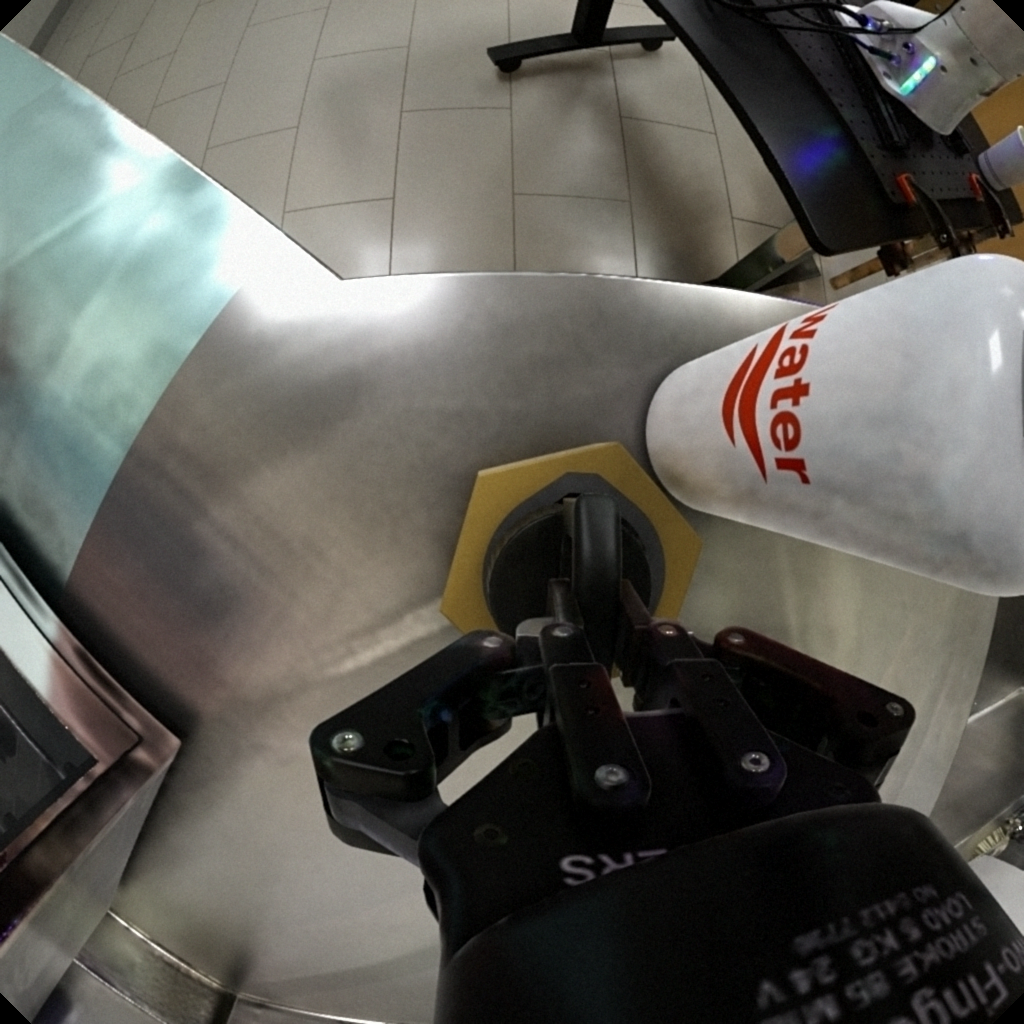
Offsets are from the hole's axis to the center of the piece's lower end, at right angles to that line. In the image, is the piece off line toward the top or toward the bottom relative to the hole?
Toward the top
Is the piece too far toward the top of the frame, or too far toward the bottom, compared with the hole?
Too far toward the top
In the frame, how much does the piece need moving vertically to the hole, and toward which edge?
1 mm, toward the bottom edge
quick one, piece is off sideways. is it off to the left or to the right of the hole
to the left
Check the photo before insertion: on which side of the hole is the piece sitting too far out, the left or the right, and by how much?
The left, 7 mm
